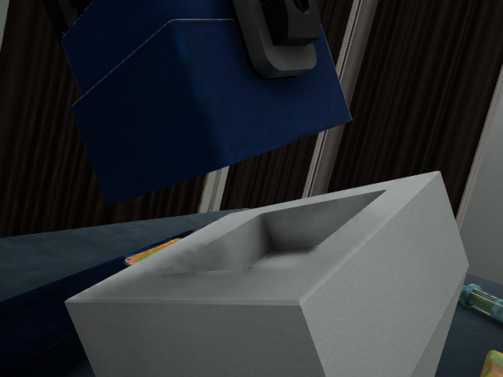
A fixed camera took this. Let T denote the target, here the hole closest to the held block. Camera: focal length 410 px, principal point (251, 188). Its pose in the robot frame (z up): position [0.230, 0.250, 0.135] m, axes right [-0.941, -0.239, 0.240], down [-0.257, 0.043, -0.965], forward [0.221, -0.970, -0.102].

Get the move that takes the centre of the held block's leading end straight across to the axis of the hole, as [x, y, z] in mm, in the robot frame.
[-2.7, -7.6, 3.0]
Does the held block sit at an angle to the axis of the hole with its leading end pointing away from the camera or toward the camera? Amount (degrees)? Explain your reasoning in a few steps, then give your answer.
Leading end at (230, 163)
50 mm back along its center line: (178, 18)
If it were straight, that would be at (177, 17)
The difference has a component of 1.1 px away from the camera
At about 1.07 px/mm, that's 1.1 / 1.07 = 1.0 mm
Its tail end leans asin(1.0 / 50) = 1° that way, so its leading end points toward the camera
Answer: toward, 1°
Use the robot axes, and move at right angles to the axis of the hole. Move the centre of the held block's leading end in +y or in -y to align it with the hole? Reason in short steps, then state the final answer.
Move right ≈ 5.7 mm, along [-0.80, -0.25, 0.55]
Move away from the camera ≈ 6.5 mm, along [0.28, -0.96, -0.02]
y: 5.7 × -0.25 + 6.5 × -0.96 = -7.7 mm
Answer: -y
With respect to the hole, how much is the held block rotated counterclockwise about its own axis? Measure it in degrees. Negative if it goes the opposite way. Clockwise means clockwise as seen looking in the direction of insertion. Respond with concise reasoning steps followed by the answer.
Across its leading end, its midline runs from (153, 191) to (285, 143)
Matched to the hole, that would run from (156, 190) to (283, 144)
So it's rolled about 2° clockwise
Answer: -2
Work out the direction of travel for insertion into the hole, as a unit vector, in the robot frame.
[-0.53, -0.14, -0.83]
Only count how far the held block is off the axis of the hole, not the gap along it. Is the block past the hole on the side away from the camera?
No
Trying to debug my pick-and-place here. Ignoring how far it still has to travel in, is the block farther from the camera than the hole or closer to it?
Closer
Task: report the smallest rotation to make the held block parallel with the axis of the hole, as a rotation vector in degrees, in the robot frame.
[-1, 0, 1]
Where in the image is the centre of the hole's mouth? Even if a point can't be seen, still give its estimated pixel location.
(272, 231)
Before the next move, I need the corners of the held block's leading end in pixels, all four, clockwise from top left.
(106, 207), (233, 161), (354, 119), (224, 167)
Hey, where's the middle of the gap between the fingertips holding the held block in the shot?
(209, 108)
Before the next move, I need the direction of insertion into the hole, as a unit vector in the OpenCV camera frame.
[0.34, 0.94, 0.10]
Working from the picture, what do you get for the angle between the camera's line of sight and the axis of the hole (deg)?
77°
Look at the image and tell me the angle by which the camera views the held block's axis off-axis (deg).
90°
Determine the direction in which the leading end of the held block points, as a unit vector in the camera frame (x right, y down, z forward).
[0.33, 0.94, 0.08]
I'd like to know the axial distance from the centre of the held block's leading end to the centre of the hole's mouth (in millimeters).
28.1 mm
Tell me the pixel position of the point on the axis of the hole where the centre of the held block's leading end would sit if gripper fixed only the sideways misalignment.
(245, 157)
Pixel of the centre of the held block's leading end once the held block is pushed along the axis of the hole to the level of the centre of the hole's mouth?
(258, 241)
